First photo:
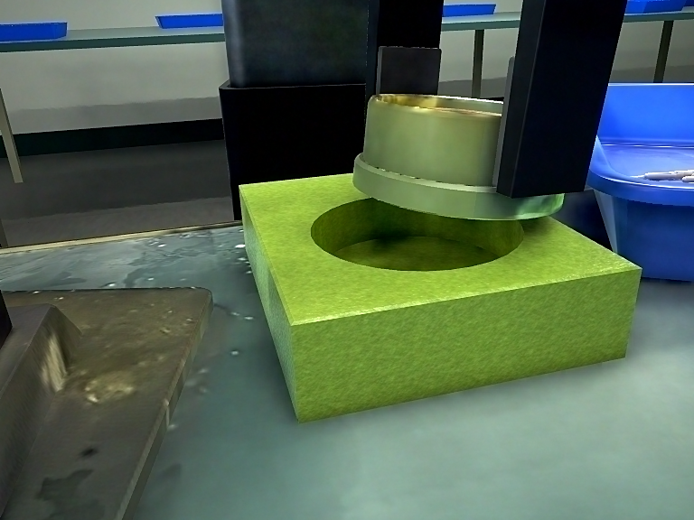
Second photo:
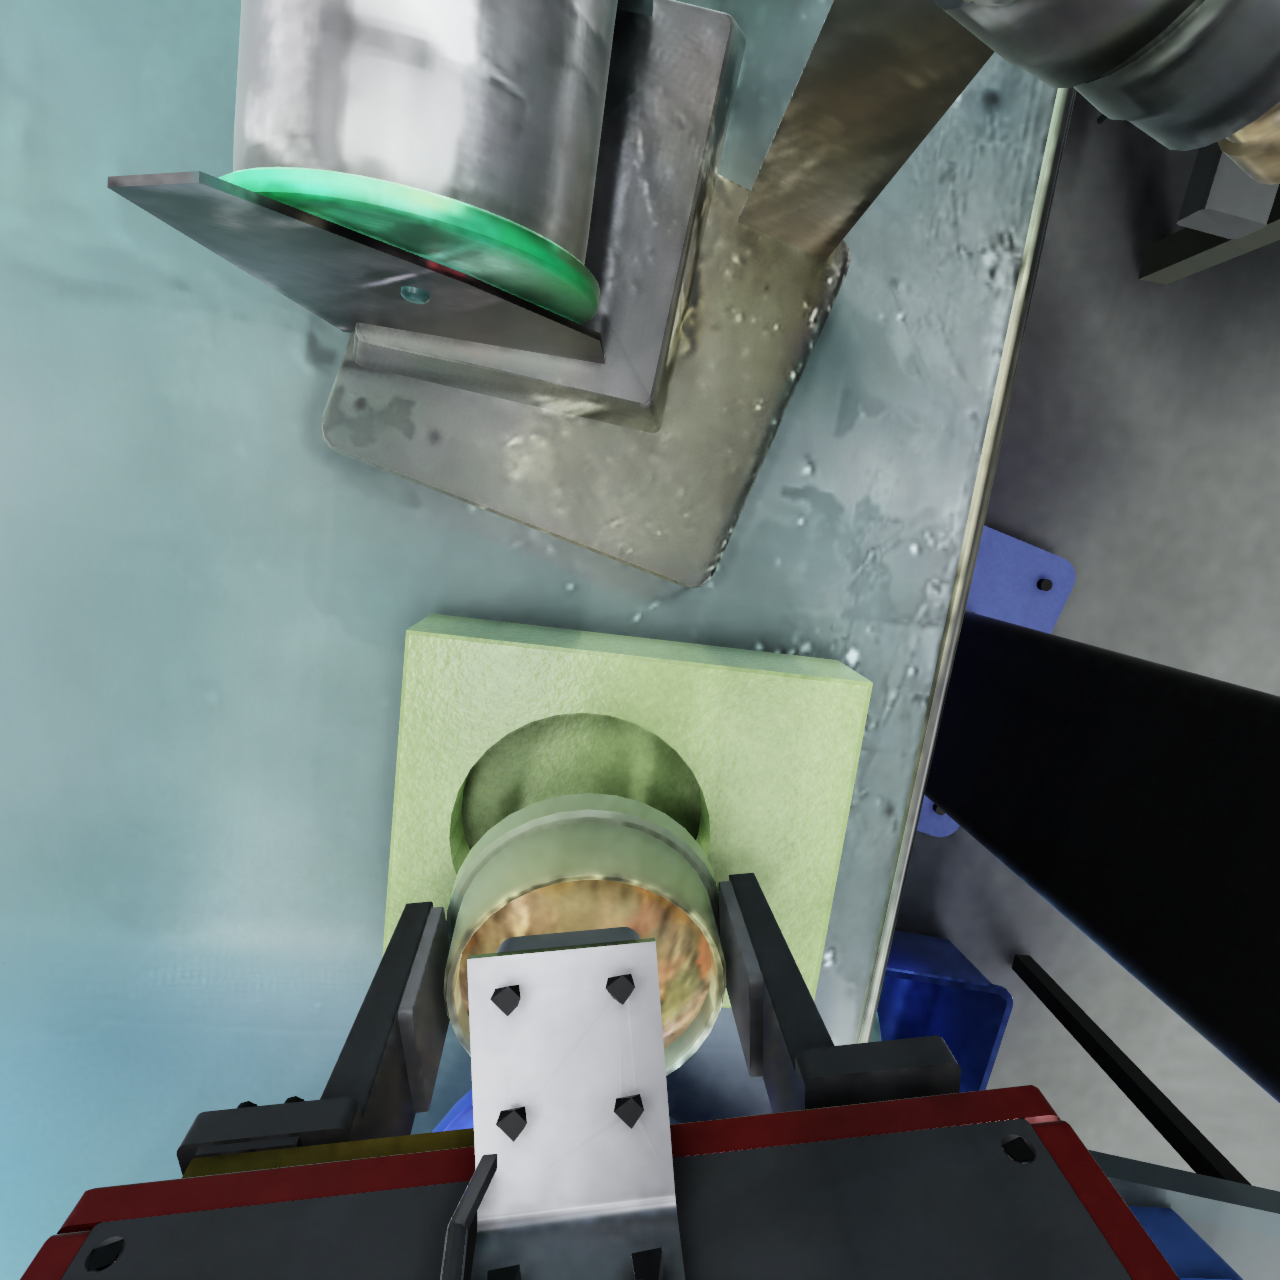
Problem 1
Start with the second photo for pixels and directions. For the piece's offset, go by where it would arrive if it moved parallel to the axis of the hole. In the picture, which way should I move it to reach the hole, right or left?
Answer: left

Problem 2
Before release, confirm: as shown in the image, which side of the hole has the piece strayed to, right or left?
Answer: Right

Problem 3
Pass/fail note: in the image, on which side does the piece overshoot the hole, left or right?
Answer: Right

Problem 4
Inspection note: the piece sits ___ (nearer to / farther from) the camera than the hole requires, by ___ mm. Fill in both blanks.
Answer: Farther from, 16.5 mm

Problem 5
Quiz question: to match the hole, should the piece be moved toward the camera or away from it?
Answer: Toward it

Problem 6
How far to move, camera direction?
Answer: 16.5 mm toward the camera.

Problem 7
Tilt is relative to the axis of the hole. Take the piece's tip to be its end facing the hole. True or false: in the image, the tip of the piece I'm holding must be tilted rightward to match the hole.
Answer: True

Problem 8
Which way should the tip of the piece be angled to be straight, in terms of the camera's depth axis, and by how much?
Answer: Away from the camera, 7.1°
